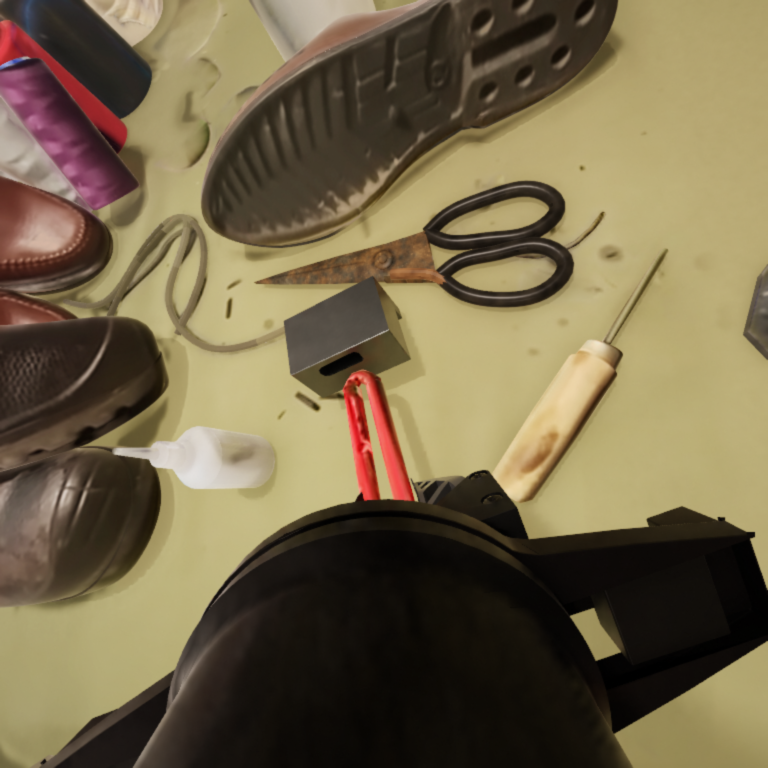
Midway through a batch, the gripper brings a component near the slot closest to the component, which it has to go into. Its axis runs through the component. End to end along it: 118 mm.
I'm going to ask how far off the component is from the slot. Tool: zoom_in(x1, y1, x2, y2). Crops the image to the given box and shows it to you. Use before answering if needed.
zoom_in(220, 310, 440, 530)
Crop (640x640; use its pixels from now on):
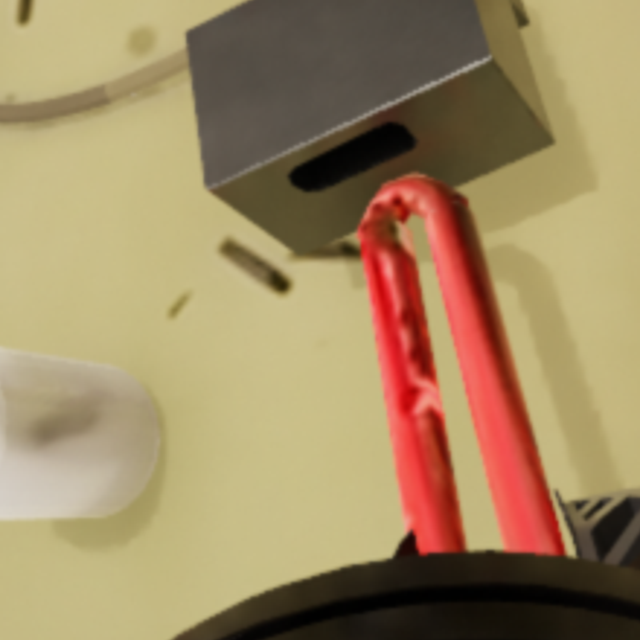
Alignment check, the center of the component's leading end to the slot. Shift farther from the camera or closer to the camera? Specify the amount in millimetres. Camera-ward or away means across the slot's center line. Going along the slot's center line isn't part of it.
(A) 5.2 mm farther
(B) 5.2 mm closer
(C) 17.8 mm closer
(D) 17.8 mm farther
B
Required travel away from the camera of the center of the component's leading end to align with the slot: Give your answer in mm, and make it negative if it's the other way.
-5.2
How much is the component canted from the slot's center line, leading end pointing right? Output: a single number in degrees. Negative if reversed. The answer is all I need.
1
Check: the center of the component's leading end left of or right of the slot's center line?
right
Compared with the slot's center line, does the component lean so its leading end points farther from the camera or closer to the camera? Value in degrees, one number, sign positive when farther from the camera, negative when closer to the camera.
-4
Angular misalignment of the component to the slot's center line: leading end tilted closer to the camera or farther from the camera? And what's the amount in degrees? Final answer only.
4° closer
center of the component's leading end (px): x=402, y=179
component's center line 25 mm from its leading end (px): x=427, y=302
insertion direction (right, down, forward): [-0.22, -0.83, 0.51]
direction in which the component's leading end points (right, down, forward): [-0.20, -0.87, 0.45]
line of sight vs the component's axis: 61°
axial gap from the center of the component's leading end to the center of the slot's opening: 3.2 mm
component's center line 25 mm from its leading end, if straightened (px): x=430, y=297
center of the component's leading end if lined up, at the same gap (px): x=353, y=173
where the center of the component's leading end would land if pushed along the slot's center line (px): x=399, y=165
